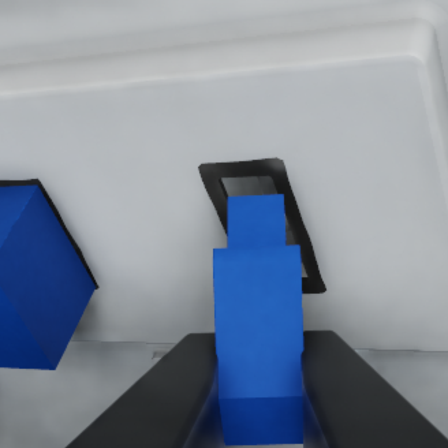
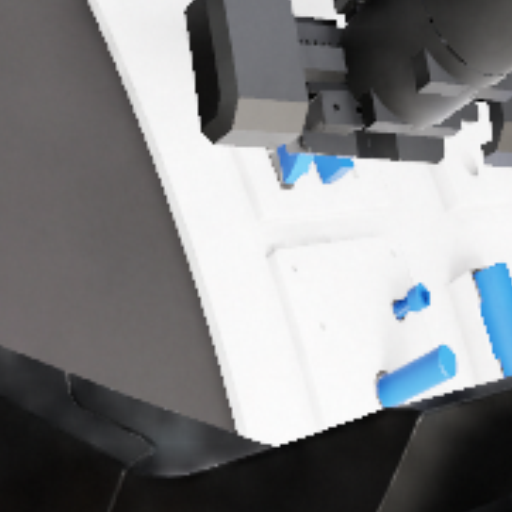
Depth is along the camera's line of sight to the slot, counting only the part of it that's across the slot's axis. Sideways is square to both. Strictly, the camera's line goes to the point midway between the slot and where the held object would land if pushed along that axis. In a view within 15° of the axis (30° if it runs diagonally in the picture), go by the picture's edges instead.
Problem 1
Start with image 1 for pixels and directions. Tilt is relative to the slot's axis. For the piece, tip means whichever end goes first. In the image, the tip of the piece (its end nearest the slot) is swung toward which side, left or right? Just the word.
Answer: left

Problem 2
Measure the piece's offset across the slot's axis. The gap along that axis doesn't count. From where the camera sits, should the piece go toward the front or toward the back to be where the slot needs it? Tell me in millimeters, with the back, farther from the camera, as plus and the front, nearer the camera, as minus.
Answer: +2.7 mm

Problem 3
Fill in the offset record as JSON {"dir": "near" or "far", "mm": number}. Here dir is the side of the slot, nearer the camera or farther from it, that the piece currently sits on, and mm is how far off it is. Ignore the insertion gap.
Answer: {"dir": "near", "mm": 2.7}

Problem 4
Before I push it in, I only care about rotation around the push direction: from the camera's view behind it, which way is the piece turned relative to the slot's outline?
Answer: Clockwise

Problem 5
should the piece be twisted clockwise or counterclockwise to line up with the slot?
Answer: counterclockwise
